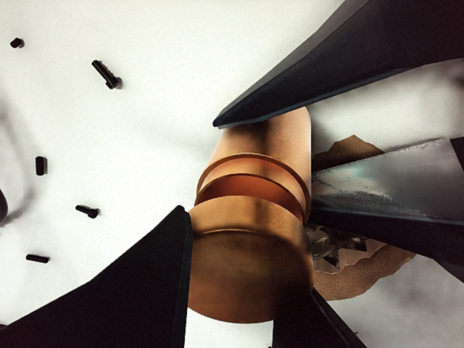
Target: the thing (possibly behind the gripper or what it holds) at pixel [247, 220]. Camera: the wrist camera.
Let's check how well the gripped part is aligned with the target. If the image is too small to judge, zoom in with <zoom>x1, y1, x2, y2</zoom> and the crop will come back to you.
<zoom>150, 138, 360, 348</zoom>
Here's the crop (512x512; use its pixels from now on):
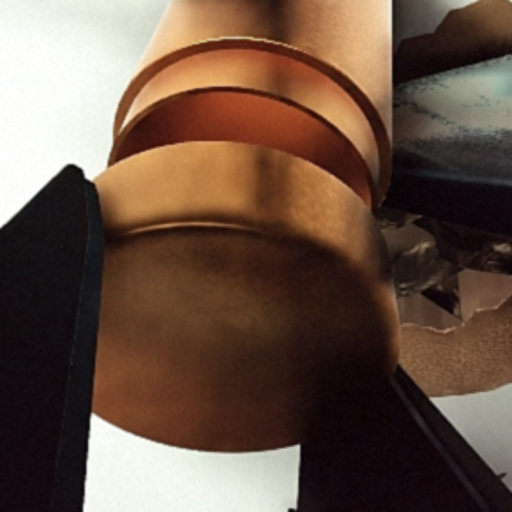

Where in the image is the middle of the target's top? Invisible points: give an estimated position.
(237, 201)

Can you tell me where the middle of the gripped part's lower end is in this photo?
(220, 268)

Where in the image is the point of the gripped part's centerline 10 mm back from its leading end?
(214, 351)

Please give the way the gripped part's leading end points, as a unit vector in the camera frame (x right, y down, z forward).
[0.08, -0.57, 0.82]

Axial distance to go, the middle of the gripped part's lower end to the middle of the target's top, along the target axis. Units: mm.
10.0 mm

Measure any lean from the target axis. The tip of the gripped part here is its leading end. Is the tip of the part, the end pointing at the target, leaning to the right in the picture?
No

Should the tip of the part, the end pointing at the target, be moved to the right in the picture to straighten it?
Yes

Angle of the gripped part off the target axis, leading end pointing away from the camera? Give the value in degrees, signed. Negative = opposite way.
0

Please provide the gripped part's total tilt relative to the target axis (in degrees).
7
